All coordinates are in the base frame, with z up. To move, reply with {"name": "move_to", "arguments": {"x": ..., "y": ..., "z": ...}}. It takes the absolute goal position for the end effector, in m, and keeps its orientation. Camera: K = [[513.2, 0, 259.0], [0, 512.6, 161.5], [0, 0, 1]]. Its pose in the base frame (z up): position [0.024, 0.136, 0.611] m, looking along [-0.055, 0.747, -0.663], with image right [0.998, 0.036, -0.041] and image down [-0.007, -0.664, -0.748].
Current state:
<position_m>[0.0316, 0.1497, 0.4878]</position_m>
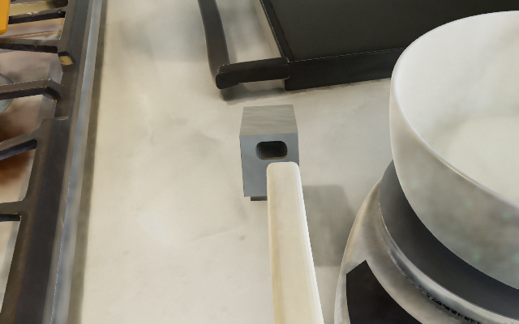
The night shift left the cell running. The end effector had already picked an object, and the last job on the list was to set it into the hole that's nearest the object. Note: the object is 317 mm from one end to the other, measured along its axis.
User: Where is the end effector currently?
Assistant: [0.0316, 0.1497, 0.4878]
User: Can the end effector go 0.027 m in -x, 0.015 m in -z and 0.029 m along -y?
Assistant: {"name": "move_to", "arguments": {"x": 0.0046, "y": 0.1207, "z": 0.4728}}
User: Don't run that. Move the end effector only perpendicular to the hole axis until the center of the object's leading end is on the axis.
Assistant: {"name": "move_to", "arguments": {"x": 0.0267, "y": 0.1495, "z": 0.4877}}
